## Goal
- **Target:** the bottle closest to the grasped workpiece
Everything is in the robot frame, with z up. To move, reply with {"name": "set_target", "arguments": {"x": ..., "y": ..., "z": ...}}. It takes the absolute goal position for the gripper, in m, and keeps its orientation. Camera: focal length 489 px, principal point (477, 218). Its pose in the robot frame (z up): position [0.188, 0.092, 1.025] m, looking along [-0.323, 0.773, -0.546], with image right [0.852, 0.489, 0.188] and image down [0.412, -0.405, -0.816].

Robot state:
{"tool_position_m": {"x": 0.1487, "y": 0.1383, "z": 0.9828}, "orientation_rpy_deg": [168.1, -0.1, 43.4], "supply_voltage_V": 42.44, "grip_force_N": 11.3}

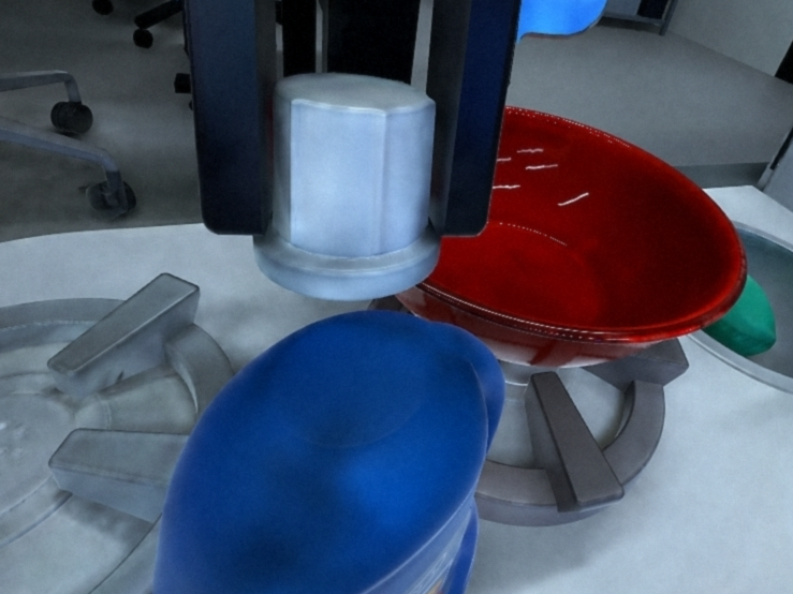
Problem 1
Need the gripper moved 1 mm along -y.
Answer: {"name": "set_target", "arguments": {"x": 0.1487, "y": 0.1373, "z": 0.9828}}
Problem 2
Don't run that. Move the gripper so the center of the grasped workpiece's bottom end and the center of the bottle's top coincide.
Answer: {"name": "set_target", "arguments": {"x": 0.1553, "y": 0.1326, "z": 0.9650}}
